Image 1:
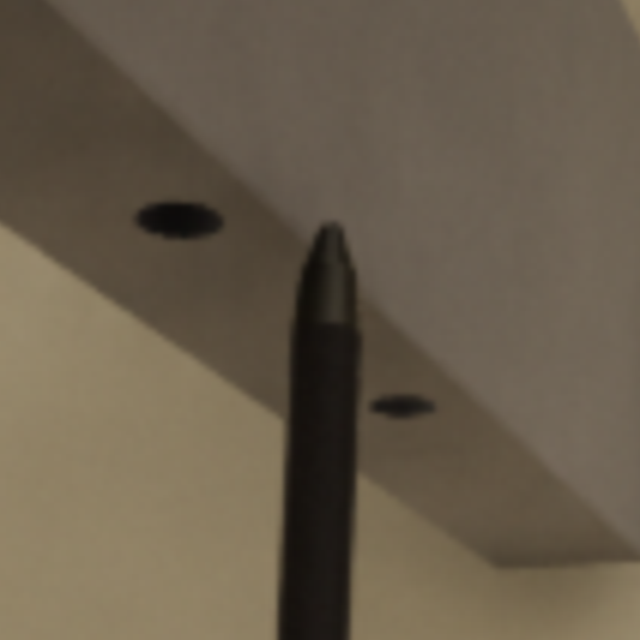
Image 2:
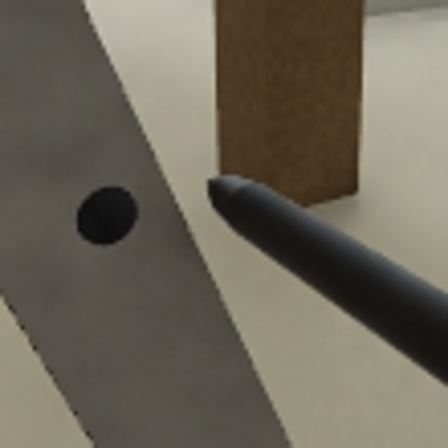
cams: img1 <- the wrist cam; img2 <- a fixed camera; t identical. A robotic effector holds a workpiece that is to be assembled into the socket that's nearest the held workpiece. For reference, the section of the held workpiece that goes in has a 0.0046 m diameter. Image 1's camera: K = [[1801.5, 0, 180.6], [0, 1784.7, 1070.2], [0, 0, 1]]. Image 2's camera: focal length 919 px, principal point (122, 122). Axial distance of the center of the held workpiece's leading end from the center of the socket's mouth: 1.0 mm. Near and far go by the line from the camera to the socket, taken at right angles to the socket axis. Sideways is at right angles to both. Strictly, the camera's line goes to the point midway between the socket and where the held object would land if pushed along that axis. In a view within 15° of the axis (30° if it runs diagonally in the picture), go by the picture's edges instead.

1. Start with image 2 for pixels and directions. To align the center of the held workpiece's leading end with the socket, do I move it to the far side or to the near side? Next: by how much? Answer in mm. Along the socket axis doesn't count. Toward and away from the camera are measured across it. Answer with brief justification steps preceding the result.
Image 2: leading end at (212, 184), socket at (107, 216)
Image 1: leading end at (331, 228), socket at (179, 220)
Let g be the gap along the axis, d the offset away from image 2's camera, and s the offset downward in image 2
s ≈ -8.6 mm
In image 2 it looks 3.9 mm out along the axis: 0.52 g + 0.85 d + 0.09 s = 3.9
In image 1 it looks -0.1 mm out along the axis: 0.93 g + 0.26 d + 0.26 s = -0.1
Solving: g = 0.9 mm, d = 4.9 mm
=> near side, 4.9 mm
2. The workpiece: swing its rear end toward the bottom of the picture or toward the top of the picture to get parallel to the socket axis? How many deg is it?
down, 3°
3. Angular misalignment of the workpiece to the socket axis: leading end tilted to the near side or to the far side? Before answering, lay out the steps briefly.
If it were straight, the workpiece would be seen about 35° from end-on
It's seen about 32° from end-on
Its rear end leans 35 - 32 = 3° to the near side, so its leading end points to the far side
=> far side
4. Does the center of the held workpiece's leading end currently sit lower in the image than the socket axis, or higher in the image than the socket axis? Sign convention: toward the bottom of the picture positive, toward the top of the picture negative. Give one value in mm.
-8.6
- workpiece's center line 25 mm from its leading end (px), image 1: (312, 622)
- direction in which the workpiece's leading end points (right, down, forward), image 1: [0.05, -1.00, 0.02]
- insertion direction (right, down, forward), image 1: [0.05, -1.00, -0.06]
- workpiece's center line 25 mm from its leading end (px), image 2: (383, 297)
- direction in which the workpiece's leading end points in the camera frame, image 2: [-0.35, -0.23, 0.91]
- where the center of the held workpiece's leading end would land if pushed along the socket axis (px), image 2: (208, 180)
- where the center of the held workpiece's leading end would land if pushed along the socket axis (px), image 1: (331, 212)
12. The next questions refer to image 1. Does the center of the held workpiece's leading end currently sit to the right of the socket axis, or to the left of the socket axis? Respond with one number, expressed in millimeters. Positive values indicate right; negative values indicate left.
9.6
